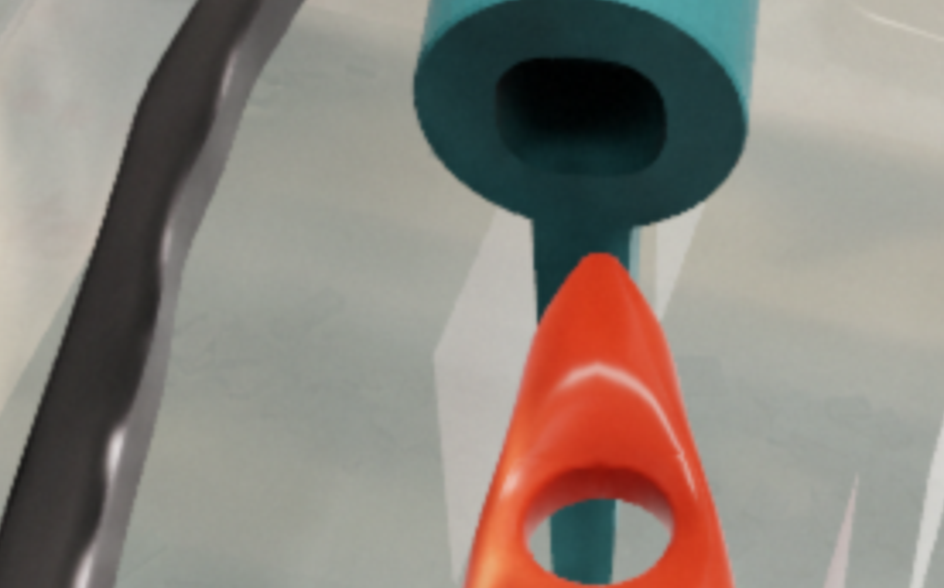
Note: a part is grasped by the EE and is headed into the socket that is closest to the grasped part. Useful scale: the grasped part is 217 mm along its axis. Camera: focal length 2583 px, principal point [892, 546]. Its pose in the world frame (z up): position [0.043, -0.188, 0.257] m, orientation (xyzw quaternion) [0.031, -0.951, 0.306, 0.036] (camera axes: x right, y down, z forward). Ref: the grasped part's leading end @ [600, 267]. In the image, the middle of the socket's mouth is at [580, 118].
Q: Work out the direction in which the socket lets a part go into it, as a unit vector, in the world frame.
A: [0.00, -1.00, 0.00]
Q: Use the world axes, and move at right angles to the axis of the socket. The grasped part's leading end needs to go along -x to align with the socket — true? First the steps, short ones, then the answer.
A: Move right ≈ -3.1 mm, along [-0.99, 0.00, -0.10]
Move to the far side ≈ -11.4 mm, along [0.10, 0.00, -0.99]
x: -3.1 × -0.99 + -11.4 × 0.1 = 1.9 mm
Answer: no
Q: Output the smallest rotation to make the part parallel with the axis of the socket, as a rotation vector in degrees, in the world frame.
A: [0, 0, -5]
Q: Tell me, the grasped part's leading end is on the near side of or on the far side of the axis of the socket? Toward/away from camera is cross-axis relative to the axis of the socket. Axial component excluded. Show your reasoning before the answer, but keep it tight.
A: Leading end at [600, 267], socket at [580, 118]
Gap along the axis ≈ 4.6 mm
Pushed straight in, it lands at [606, 224]
Its miss has a component of 100.9 px to the far side
Scale that way ≈ 8.87 px/mm
Offset = 100.9 / 8.87 = 11.4 mm
Answer: far side
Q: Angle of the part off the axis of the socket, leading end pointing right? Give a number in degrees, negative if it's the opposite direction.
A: -5
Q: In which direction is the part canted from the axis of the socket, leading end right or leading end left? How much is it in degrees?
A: 5° left
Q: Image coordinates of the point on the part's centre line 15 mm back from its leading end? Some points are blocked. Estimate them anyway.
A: [600, 416]
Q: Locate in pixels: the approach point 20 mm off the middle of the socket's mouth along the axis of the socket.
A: [551, 317]
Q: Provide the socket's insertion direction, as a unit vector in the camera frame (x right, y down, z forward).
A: [0.03, -0.81, 0.58]
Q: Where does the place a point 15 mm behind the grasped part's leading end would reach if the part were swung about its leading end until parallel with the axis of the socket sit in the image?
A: [581, 416]
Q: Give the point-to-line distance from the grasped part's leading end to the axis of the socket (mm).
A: 11.8
